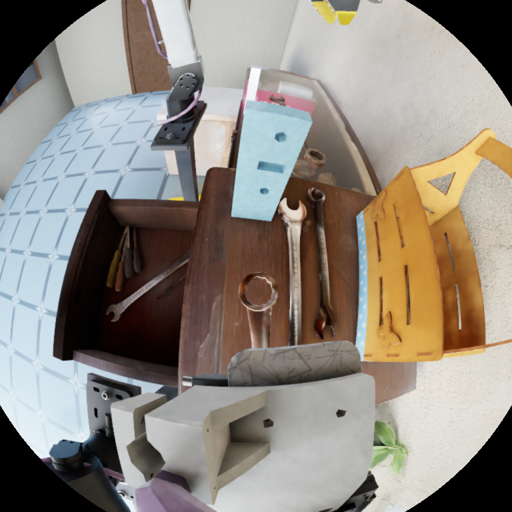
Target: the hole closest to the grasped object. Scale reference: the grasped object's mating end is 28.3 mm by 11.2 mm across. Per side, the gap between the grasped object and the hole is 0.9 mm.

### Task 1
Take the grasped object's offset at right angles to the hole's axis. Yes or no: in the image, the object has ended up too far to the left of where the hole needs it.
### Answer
Yes
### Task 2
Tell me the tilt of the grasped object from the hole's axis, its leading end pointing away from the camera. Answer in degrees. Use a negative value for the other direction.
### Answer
-9
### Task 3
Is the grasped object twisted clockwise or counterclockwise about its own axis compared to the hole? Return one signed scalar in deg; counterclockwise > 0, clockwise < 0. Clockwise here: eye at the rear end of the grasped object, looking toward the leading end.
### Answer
15
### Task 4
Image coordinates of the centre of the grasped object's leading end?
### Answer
[257, 273]
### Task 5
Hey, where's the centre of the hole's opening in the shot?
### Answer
[271, 167]
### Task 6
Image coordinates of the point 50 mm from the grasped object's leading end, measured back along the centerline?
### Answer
[260, 337]
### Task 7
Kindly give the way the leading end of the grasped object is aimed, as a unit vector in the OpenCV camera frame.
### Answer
[-0.04, -0.97, 0.25]
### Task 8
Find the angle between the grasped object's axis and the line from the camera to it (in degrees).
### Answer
80°
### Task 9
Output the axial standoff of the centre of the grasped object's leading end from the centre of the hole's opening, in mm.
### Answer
118.7 mm
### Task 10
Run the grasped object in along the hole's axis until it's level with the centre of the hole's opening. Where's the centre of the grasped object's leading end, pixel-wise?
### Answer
[261, 167]
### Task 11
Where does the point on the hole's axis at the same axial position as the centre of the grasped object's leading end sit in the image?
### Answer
[271, 273]
